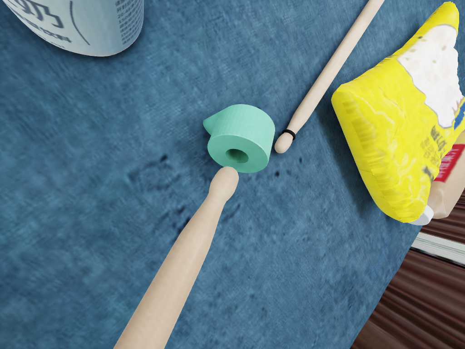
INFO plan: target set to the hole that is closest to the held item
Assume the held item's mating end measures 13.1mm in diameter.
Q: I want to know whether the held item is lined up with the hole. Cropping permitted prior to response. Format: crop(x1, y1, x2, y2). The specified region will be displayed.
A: crop(140, 110, 290, 260)
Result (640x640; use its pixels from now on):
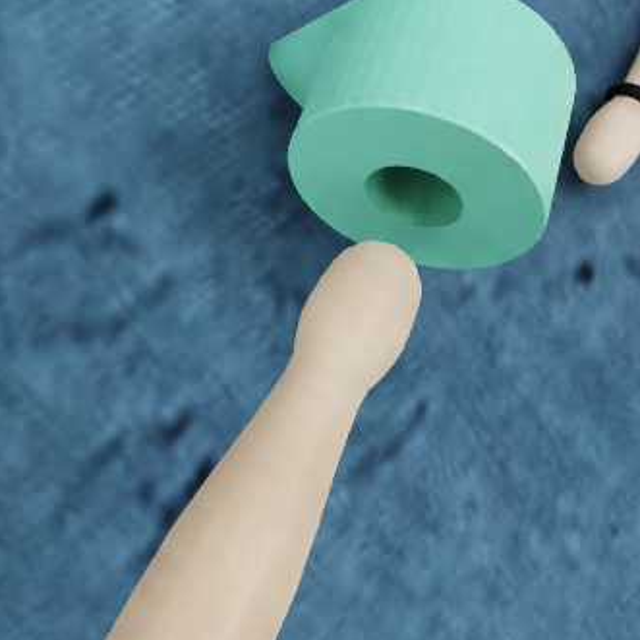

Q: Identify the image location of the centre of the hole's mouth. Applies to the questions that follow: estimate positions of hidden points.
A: (413,198)

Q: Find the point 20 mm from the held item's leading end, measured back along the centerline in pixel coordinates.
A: (328,376)

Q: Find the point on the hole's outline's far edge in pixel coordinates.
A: (405,223)

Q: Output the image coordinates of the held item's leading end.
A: (391,254)

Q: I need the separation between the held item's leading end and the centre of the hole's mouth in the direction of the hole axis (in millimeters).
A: 10.6

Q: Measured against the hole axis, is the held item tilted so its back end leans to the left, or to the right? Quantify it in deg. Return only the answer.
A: 7.7 deg left

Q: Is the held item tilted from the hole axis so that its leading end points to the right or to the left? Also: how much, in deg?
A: 7.7 deg right

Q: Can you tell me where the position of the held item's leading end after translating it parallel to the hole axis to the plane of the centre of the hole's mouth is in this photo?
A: (411,190)

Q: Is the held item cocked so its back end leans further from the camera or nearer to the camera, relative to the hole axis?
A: Nearer

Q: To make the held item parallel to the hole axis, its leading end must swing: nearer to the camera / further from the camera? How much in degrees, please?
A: 8.0 deg nearer

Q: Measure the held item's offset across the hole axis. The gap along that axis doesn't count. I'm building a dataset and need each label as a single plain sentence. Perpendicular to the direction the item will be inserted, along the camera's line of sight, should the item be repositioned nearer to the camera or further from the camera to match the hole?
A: It should be repositioned further from the camera.

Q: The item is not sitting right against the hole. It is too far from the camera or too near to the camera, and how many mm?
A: Too near to the camera, by 1.6 mm.

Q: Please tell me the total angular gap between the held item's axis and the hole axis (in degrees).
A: 11.1
